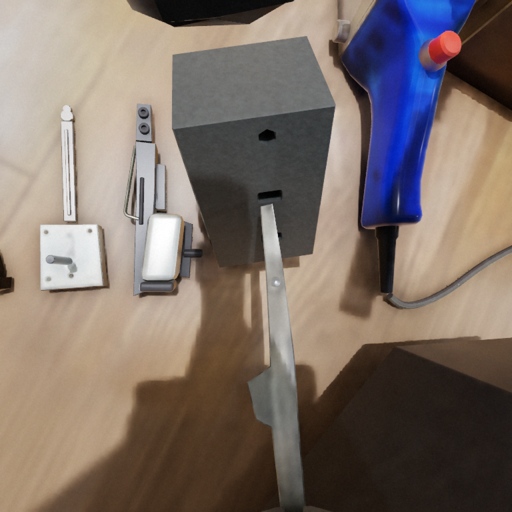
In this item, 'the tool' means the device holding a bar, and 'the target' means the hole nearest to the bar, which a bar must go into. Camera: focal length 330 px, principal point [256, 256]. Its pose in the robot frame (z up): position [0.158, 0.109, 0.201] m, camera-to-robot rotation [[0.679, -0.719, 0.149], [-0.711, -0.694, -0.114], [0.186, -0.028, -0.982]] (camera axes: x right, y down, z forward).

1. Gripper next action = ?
Tilt the bar's back end 4 degrees to the right and 8 degrees nearer to the camera, pivoting on its leading end. Shift the bar 2.0 mm to the right. Then slide it straight in.
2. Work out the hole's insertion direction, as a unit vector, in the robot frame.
[0.60, 0.62, -0.51]
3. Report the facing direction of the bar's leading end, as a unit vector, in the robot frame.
[0.67, 0.64, -0.38]
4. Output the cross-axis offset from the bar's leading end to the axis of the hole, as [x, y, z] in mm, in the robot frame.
[1.6, -1.0, 0.6]
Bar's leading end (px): [266, 205]
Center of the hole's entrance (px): [269, 196]
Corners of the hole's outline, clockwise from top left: [257, 193], [282, 189], [282, 200], [258, 203]
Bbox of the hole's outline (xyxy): [257, 189, 282, 203]
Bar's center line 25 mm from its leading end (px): [272, 263]
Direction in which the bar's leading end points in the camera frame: [-0.07, -0.91, 0.40]
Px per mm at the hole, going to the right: 2.5
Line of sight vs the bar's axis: 58 degrees
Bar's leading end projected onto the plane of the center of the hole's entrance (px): [265, 198]
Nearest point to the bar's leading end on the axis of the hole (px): [271, 204]
